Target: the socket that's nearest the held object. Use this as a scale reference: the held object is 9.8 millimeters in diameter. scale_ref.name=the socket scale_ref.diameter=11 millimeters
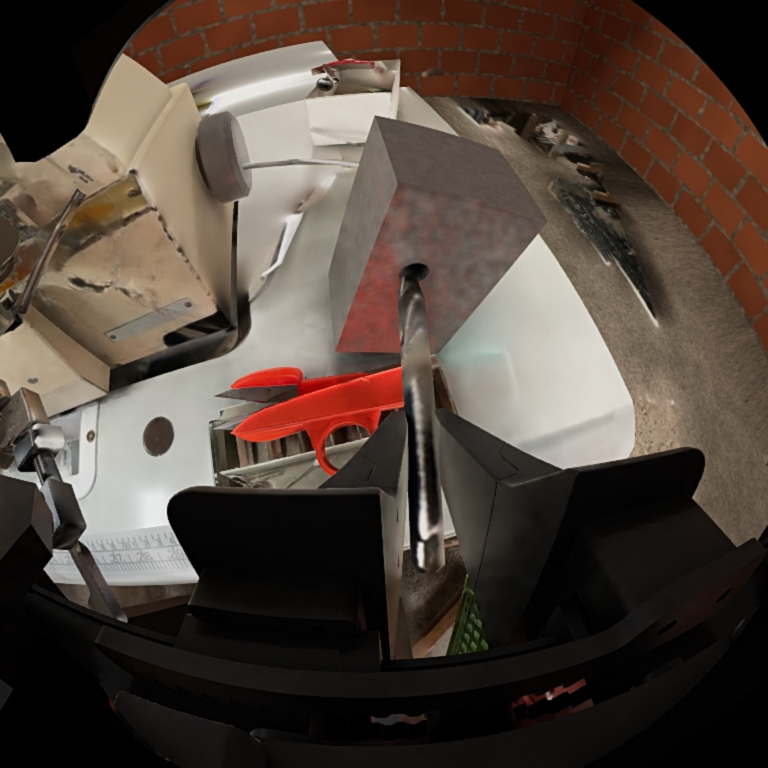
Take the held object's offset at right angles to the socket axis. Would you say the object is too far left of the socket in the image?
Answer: Yes
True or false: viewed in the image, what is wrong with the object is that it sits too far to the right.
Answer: False
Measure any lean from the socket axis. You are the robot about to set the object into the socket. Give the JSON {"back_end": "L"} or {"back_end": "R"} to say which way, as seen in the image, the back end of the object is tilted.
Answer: {"back_end": "L"}
